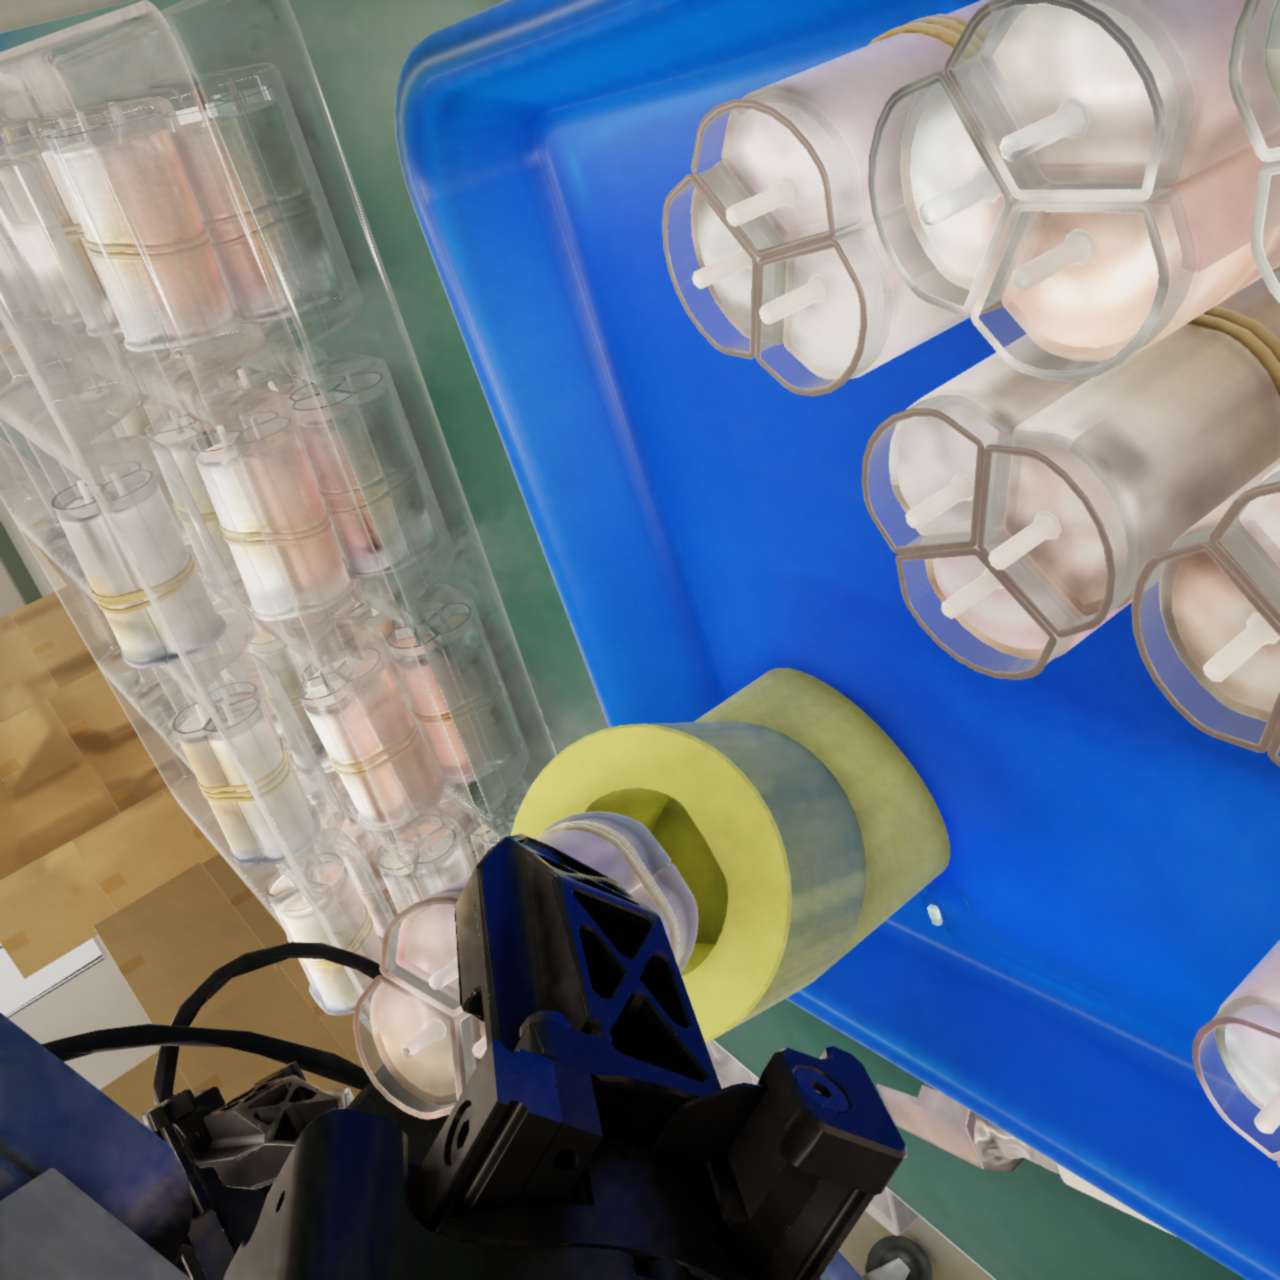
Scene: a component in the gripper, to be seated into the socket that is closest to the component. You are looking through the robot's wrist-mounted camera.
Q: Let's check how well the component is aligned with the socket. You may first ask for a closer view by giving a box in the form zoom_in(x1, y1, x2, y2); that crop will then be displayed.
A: zoom_in(190, 580, 850, 1240)
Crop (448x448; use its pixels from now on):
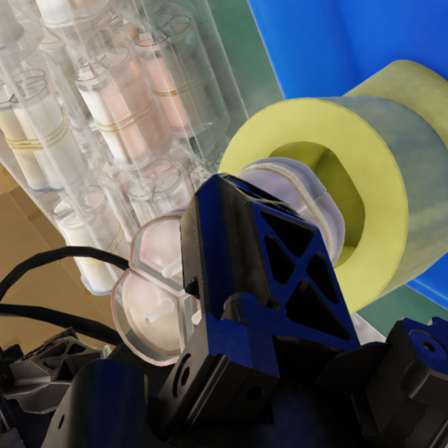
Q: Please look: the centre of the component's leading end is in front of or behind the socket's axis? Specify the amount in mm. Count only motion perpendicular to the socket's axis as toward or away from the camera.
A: 3.3 mm behind
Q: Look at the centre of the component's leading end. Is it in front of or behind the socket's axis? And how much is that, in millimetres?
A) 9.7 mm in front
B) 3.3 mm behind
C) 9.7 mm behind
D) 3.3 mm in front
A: B
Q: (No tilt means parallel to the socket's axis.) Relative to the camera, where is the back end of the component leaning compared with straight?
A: Toward the camera
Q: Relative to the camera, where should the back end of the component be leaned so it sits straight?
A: Away from the camera
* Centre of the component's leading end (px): (280, 223)
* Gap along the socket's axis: 10.0 mm
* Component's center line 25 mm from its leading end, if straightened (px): (232, 237)
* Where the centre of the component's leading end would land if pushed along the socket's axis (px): (297, 218)
